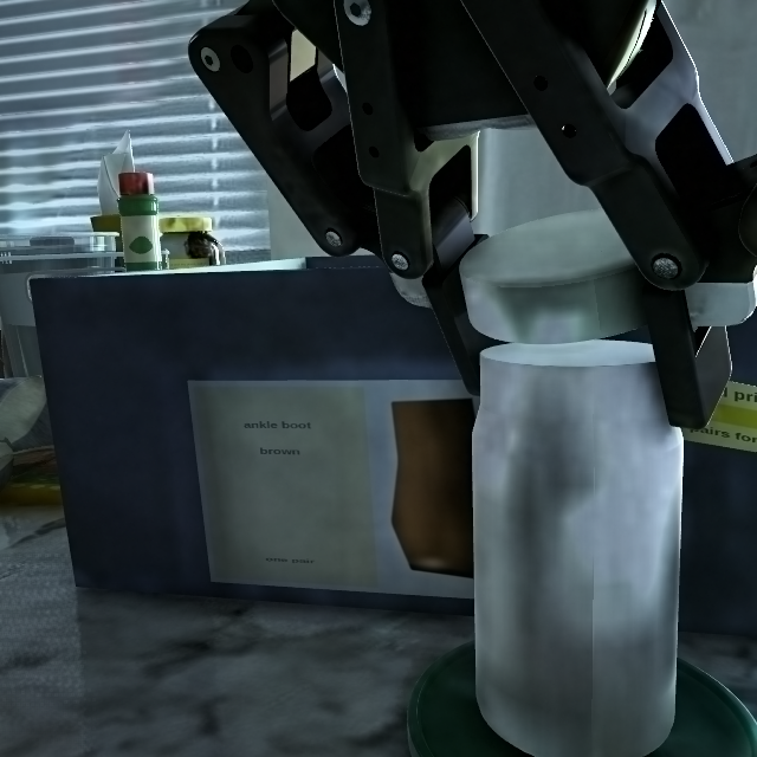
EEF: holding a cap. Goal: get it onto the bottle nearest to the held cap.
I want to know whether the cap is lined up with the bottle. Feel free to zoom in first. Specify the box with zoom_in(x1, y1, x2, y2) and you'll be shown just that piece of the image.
zoom_in(420, 180, 740, 500)
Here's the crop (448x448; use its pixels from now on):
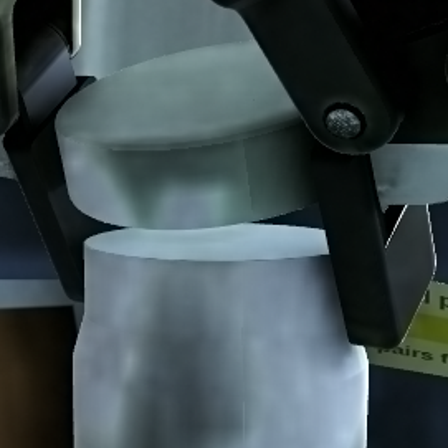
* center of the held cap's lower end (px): (219, 164)
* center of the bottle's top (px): (216, 239)
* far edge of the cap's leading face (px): (213, 115)
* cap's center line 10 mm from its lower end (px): (210, 106)
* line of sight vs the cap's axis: 69°
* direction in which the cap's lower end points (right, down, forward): [0.24, 0.88, 0.41]
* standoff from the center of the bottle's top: 12.4 mm
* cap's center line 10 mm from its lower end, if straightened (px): (219, 102)
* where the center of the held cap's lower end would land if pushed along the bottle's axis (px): (218, 239)
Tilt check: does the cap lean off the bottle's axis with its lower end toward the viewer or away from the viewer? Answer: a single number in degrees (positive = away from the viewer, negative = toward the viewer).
17
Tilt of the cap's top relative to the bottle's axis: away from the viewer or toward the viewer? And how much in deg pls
toward, 17°
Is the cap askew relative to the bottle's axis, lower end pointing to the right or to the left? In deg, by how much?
right, 8°
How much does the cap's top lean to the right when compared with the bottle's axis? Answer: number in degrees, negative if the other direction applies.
-8
